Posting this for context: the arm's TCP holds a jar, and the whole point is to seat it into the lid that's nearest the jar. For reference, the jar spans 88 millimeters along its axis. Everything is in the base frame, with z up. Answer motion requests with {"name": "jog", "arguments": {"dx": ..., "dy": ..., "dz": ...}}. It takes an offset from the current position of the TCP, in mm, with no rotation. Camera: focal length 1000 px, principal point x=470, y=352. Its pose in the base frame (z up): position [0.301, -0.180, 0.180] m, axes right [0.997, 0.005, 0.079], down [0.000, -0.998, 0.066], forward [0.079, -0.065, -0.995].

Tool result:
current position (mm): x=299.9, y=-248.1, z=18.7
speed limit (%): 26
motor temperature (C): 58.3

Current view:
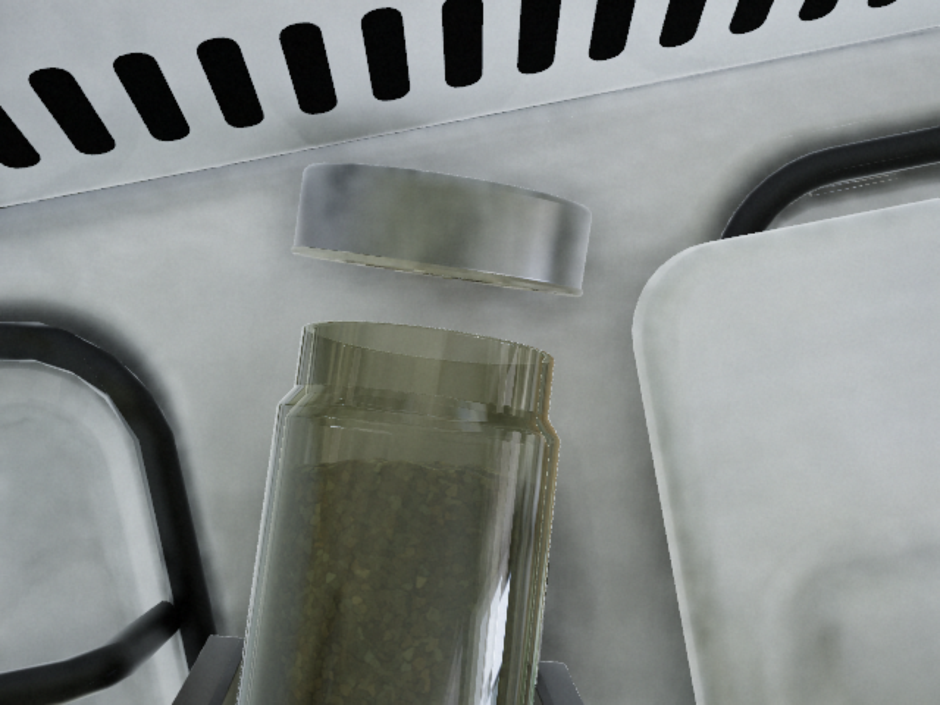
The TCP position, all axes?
x=299.9, y=-248.1, z=18.7
